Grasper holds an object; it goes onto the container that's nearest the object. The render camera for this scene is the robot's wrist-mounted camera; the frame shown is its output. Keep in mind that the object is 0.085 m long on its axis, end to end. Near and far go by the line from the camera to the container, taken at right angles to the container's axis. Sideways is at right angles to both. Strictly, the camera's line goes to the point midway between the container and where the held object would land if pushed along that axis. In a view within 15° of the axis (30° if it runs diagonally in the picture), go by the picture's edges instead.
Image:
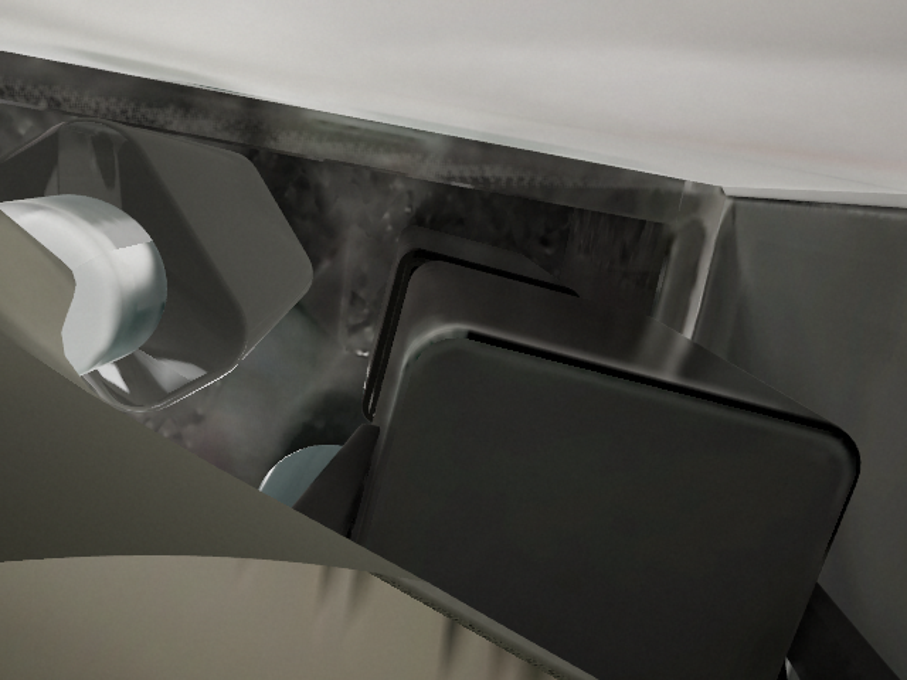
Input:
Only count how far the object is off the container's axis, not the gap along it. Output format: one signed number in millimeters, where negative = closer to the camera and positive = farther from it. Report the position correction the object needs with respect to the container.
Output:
3

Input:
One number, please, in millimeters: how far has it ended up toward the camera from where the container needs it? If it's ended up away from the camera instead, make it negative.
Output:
+3 mm

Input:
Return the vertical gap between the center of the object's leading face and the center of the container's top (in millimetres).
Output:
64

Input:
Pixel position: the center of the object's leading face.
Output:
[510, 410]

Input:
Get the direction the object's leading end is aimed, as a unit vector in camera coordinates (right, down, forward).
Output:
[-0.05, -0.21, 0.98]

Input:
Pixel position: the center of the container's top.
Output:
[473, 364]

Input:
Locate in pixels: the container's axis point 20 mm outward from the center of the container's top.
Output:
[478, 380]

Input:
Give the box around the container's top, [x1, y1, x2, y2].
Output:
[366, 256, 581, 463]

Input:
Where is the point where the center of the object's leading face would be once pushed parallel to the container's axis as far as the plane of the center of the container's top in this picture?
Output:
[484, 351]

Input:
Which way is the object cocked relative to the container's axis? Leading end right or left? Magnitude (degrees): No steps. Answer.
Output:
1° right

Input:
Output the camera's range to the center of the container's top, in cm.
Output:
25.2 cm

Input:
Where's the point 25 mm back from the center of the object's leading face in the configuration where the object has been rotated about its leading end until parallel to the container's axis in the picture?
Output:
[526, 445]

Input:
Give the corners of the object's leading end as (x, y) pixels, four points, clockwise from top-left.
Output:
[416, 253], [673, 322], [595, 552], [352, 496]
